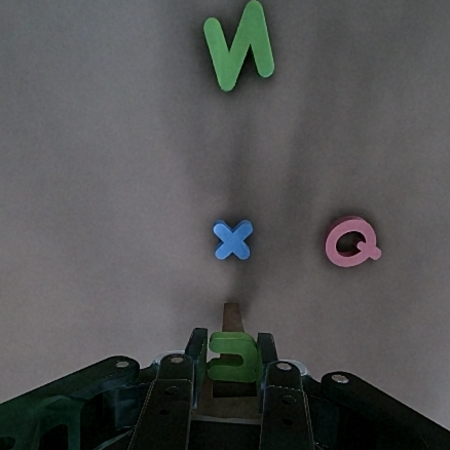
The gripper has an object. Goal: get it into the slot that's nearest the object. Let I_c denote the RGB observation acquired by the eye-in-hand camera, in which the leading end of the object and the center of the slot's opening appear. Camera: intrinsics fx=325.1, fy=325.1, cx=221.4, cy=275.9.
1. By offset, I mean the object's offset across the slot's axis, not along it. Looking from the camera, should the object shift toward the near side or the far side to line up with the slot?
Near side
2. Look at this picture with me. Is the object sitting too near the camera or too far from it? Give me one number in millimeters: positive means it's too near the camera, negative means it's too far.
-3.2 mm
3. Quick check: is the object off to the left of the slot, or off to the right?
It's off to the left.
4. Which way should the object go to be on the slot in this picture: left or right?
right
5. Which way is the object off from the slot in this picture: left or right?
left
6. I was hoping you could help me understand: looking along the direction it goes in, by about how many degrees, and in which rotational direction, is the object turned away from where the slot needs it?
3° clockwise
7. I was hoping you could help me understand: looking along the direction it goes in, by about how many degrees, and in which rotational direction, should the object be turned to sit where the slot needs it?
3° counterclockwise
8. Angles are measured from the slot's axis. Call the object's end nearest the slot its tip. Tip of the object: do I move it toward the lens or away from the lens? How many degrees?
Away from the lens, 14°
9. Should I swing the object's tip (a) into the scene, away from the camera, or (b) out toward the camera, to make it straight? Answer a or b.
a
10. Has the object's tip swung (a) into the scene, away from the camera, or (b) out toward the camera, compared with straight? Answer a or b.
b
